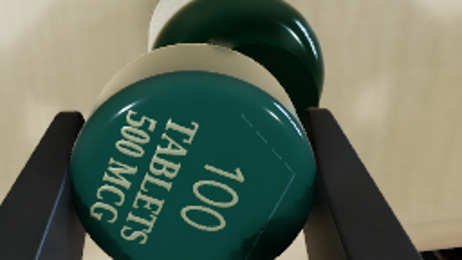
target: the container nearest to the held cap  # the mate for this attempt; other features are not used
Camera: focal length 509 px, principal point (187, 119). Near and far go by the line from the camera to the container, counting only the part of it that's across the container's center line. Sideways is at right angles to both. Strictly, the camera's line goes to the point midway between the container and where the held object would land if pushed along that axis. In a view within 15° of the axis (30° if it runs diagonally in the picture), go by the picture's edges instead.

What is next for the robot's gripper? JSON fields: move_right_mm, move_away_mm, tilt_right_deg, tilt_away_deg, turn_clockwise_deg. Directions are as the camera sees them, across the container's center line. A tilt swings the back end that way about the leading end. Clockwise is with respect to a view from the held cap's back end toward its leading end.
{"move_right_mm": 14.3, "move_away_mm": 6.5, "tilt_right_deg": 7, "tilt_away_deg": -3, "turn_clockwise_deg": 0}

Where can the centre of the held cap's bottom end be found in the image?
(193, 143)

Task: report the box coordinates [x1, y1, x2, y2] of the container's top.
[187, 42, 318, 169]

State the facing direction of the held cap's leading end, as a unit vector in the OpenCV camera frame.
[0.03, -0.41, 0.91]

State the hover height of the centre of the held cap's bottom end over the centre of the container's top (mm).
22.1 mm

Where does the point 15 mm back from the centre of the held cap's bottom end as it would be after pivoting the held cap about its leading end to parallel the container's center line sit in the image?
(200, 177)

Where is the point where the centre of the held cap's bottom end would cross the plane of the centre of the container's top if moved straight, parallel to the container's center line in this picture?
(186, 107)

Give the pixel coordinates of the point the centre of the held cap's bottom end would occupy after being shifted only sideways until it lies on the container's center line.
(274, 145)
